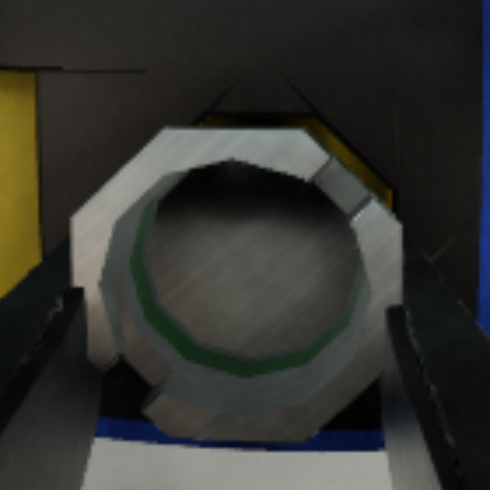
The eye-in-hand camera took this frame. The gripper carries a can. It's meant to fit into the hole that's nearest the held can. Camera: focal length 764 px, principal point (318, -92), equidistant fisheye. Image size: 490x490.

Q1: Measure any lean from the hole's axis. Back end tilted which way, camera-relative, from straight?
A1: Toward the camera.
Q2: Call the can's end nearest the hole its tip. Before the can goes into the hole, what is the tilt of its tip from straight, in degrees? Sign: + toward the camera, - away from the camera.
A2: -7°
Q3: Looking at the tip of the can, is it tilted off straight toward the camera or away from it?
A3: Away
